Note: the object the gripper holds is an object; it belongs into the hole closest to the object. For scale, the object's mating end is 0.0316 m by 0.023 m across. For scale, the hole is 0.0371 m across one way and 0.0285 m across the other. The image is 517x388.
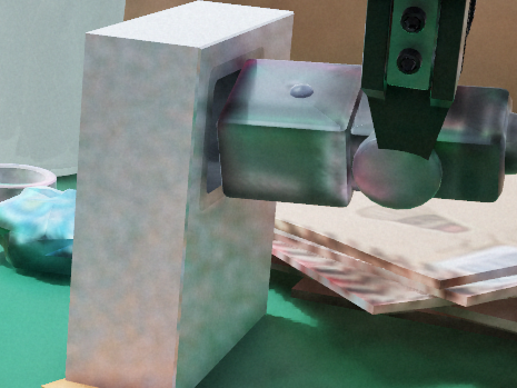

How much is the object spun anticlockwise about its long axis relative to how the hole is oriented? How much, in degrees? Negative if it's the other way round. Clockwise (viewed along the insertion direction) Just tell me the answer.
22
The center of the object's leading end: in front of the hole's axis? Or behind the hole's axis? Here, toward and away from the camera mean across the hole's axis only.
in front
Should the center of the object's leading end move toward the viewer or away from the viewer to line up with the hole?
away
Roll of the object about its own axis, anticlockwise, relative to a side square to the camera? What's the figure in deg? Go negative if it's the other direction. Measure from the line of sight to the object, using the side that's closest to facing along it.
34
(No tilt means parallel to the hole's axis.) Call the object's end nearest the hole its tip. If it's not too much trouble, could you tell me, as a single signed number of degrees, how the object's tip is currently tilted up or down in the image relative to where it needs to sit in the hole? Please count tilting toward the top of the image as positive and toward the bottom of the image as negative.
-4°
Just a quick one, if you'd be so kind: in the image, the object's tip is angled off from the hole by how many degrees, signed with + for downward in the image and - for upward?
+4°
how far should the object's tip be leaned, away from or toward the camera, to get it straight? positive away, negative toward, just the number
+2°
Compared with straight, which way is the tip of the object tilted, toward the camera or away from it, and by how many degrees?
Toward the camera, 2°
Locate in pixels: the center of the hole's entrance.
(233, 125)
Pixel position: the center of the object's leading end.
(233, 126)
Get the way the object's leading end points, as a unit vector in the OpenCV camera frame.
[-0.95, -0.08, 0.29]
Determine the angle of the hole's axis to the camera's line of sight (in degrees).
74
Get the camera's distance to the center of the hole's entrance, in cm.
36.1 cm
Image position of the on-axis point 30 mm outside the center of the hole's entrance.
(348, 142)
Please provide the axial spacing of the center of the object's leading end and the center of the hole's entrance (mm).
1
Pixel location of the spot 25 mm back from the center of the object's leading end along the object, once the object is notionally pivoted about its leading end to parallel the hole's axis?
(330, 140)
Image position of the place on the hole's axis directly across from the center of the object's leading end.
(238, 126)
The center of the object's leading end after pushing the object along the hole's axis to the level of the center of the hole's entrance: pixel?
(228, 125)
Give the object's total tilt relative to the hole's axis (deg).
4
